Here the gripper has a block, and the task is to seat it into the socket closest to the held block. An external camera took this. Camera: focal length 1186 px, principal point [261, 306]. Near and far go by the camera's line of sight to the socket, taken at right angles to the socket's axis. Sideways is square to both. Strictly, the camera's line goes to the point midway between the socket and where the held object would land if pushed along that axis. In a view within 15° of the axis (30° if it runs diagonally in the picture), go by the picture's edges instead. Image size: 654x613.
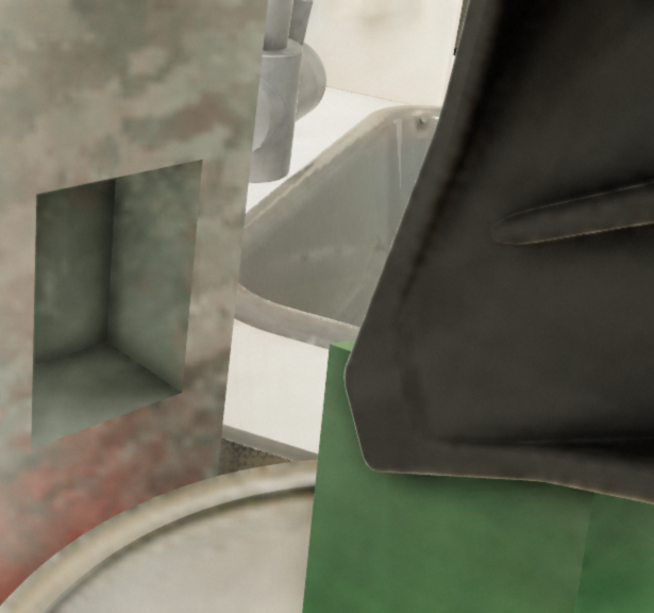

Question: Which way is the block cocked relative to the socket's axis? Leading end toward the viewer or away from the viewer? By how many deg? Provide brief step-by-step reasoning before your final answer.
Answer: If it were straight, the block would be seen about 61° from end-on
It's seen about 54° from end-on
Its tail end leans 61 - 54 = 7° toward the viewer, so its leading end points away from the viewer
Final answer: 7 deg away
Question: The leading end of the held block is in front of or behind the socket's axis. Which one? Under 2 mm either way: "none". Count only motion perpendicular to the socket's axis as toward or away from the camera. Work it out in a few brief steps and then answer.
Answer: Leading end at [385, 474], socket at [117, 303]
Gap along the axis ≈ 57.1 mm
Pushed straight in, it lands at [118, 303]
Its miss has a component of 0.6 px away from the viewer
Scale that way ≈ 4.39 px/mm
Offset = 0.6 / 4.39 = 0.1 mm
Final answer: none
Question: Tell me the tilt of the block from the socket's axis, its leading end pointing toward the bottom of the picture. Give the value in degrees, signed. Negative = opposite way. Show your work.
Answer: Leading end at [385, 474]
30 mm back along its center line: [586, 562]
If it were straight, that would be at [581, 599]
The difference has a component of 34.0 px toward the top of the picture
At about 8.84 px/mm, that's 34.0 / 8.84 = 3.8 mm
Its tail end leans asin(3.8 / 30) = 7° that way, so its leading end points toward the bottom of the picture
Final answer: 7
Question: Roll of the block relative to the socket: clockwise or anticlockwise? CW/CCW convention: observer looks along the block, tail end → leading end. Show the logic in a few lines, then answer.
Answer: Across its leading end, its midline runs from [369, 609] to [402, 330]
Matched to the socket, that would run from [382, 603] to [388, 334]
So it's rolled about 8° clockwise
Final answer: Clockwise
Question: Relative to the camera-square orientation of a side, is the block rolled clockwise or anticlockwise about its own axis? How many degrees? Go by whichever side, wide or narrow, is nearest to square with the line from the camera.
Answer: 26 deg anticlockwise
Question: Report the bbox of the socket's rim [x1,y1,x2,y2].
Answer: [30, 159, 202, 449]
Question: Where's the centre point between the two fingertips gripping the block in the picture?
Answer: [431, 384]
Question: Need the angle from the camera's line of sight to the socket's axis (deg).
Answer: 46
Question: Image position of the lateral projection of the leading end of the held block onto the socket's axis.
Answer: [383, 475]
